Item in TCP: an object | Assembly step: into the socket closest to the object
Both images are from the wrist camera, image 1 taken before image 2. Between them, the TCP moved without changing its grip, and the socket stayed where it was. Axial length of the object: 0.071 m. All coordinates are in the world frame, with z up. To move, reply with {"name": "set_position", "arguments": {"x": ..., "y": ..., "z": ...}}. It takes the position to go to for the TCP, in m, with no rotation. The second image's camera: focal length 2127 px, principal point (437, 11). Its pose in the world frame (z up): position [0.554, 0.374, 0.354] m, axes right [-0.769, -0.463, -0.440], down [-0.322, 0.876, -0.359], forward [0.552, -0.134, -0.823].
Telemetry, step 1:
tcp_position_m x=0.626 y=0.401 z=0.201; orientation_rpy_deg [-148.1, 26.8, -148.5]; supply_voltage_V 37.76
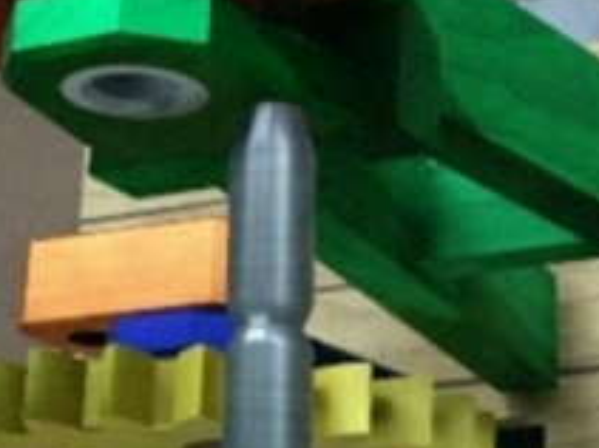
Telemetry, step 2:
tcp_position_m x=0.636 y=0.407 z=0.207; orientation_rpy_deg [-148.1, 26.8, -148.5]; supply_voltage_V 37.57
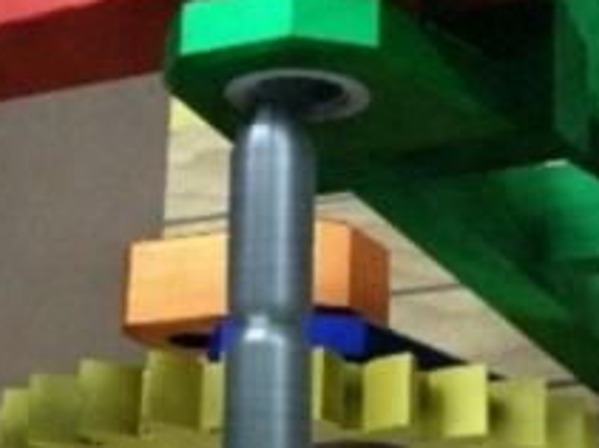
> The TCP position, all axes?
x=0.636 y=0.407 z=0.207
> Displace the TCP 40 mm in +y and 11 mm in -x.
{"name": "set_position", "arguments": {"x": 0.625, "y": 0.447, "z": 0.207}}
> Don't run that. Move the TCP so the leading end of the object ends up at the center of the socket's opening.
{"name": "set_position", "arguments": {"x": 0.635, "y": 0.405, "z": 0.206}}
